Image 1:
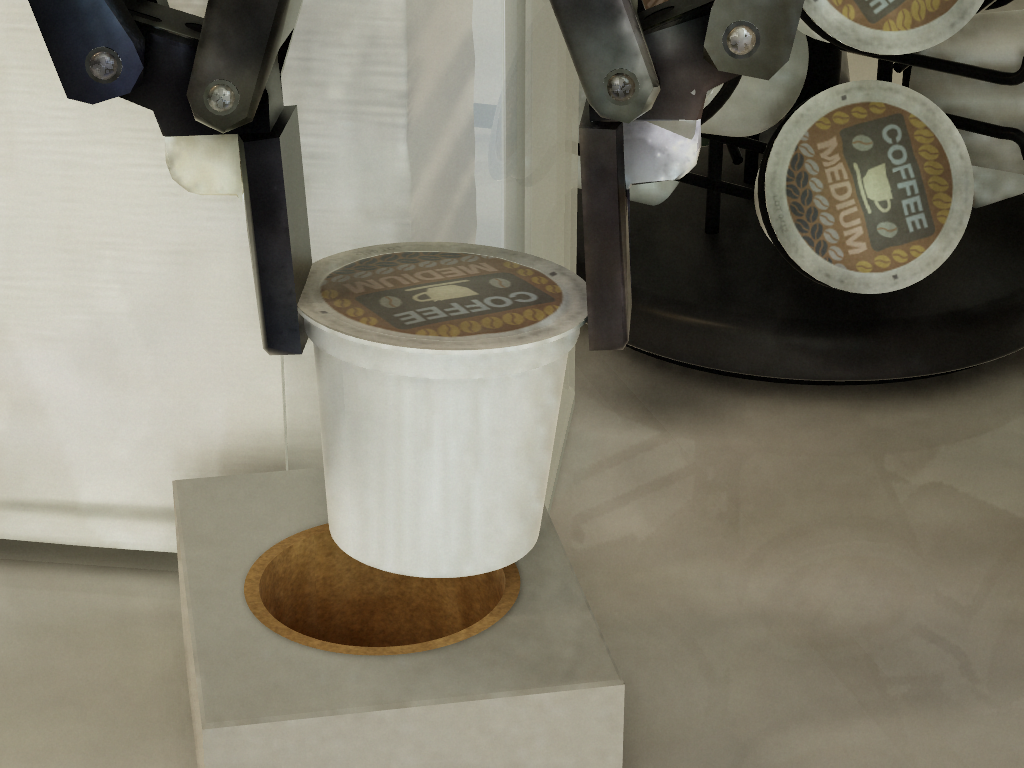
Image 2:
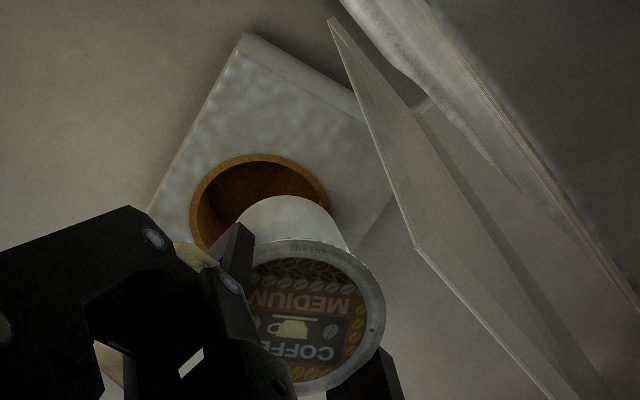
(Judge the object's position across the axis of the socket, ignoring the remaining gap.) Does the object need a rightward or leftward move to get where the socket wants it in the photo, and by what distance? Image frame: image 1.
Leftward, 9.2 mm
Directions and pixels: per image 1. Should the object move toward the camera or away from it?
toward
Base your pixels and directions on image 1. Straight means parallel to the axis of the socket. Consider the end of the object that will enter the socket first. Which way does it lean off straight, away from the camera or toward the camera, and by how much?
Toward the camera, 2°
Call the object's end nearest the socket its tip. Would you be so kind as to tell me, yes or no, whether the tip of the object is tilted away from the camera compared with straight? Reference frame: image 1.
No
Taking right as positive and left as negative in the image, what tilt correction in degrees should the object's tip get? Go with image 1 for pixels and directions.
3°
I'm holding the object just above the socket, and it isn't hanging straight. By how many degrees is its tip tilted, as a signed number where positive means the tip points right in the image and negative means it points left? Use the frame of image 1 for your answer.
-3°
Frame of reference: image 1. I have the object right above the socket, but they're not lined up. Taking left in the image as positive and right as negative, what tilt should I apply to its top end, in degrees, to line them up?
3°
